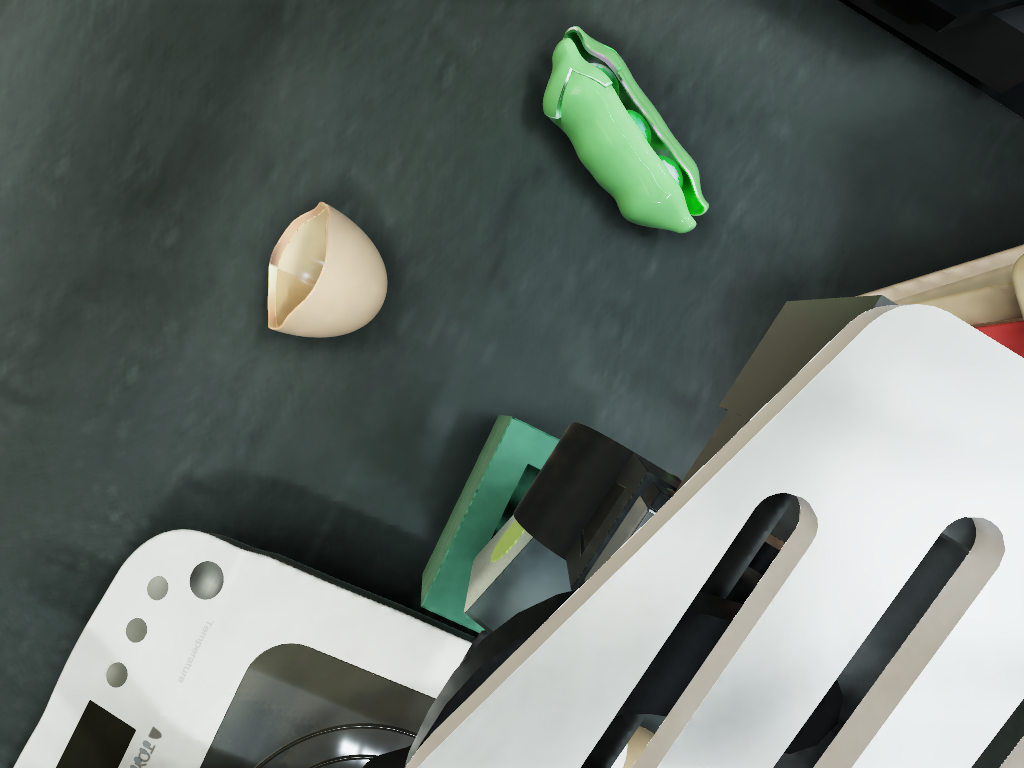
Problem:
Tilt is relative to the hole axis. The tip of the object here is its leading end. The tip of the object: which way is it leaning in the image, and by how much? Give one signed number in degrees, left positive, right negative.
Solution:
-8°

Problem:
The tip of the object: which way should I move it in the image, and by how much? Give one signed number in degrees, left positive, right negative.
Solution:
8°

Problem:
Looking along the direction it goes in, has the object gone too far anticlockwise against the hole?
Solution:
No

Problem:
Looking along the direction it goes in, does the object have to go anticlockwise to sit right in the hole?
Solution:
Yes

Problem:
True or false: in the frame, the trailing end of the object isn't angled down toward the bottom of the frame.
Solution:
False

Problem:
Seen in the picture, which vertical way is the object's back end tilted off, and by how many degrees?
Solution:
Down, 8°

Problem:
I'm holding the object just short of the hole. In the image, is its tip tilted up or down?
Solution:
Up

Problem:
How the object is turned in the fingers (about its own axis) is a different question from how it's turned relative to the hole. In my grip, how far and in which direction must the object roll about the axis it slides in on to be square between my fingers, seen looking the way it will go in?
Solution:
10° counterclockwise

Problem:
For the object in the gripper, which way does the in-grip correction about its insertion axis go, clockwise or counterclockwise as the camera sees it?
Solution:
counterclockwise

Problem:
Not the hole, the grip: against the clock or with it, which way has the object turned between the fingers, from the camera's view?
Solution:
with
